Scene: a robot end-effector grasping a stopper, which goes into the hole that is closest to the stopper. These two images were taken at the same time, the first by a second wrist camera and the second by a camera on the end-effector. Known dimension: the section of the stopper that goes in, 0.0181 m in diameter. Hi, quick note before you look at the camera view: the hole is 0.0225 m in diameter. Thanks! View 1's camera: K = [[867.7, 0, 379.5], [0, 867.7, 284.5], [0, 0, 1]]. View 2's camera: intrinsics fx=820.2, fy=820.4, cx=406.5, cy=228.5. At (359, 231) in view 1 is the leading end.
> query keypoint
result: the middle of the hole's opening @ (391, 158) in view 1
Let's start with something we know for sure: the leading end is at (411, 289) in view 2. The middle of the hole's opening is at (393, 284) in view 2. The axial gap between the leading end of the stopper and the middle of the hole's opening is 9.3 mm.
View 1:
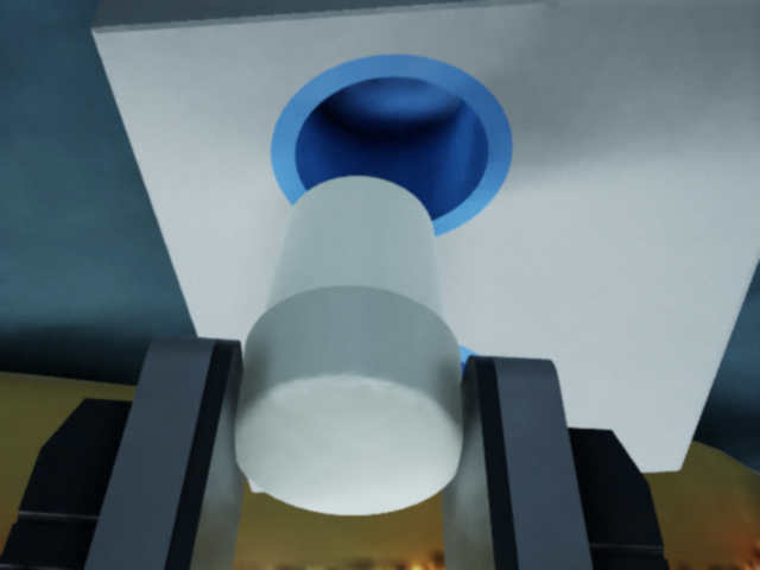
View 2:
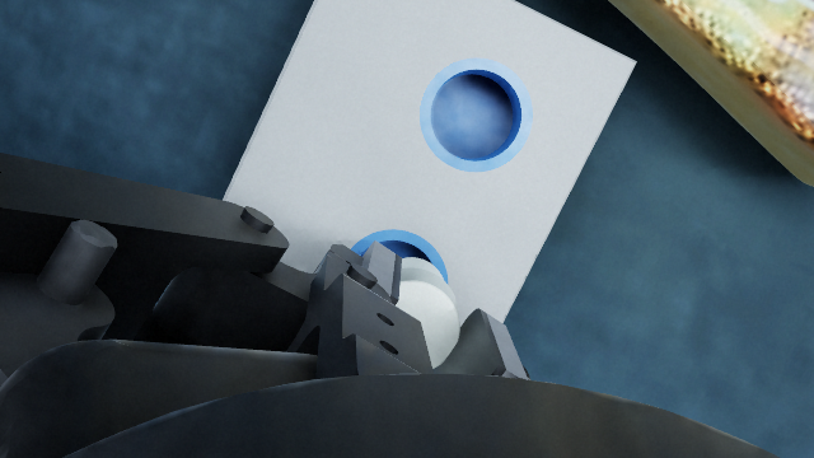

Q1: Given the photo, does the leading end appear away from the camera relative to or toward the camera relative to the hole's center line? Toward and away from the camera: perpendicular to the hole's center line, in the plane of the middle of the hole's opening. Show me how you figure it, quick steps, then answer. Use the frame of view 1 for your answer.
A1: Leading end at (359, 231), hole at (391, 158)
Gap along the axis ≈ 9.3 mm
Pushed straight in, it lands at (359, 177)
Its miss has a component of 17.3 px away from the camera
Scale that way ≈ 6.56 px/mm
Offset = 17.3 / 6.56 = 2.6 mm
Final answer: away
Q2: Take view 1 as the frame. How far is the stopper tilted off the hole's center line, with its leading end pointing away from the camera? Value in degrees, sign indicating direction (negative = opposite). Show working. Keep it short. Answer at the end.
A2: Leading end at (359, 231)
30 mm back along its center line: (347, 455)
If it were straight, that would be at (361, 468)
The difference has a component of 12.1 px toward the camera
At about 5.97 px/mm, that's 12.1 / 5.97 = 2.0 mm
Its back end leans asin(2.0 / 30) = 4° that way, so its leading end points away from the camera
Final answer: 4
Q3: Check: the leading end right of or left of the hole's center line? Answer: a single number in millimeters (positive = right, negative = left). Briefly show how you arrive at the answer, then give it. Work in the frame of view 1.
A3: Leading end at (359, 231), hole at (391, 158)
Gap along the axis ≈ 9.3 mm
Pushed straight in, it lands at (359, 177)
Its miss has a component of 33.0 px left
Scale that way ≈ 8.48 px/mm
Offset = 33.0 / 8.48 = 3.9 mm
Final answer: -3.9
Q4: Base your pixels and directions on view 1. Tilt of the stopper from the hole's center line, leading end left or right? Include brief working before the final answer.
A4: Leading end at (359, 231)
30 mm back along its center line: (347, 455)
If it were straight, that would be at (361, 468)
The difference has a component of 13.4 px left
At about 11.41 px/mm, that's 13.4 / 11.41 = 1.2 mm
Its back end leans asin(1.2 / 30) = 2° that way, so its leading end points right
Final answer: right
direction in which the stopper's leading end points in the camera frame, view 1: [0.02, -0.69, 0.72]
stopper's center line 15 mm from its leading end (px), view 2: (411, 307)
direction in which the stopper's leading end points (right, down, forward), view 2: [0.01, -0.20, 0.98]
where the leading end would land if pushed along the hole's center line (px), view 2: (411, 282)
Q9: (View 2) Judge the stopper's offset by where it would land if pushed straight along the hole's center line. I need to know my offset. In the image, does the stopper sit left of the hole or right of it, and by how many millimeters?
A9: Right of it, 4.7 mm
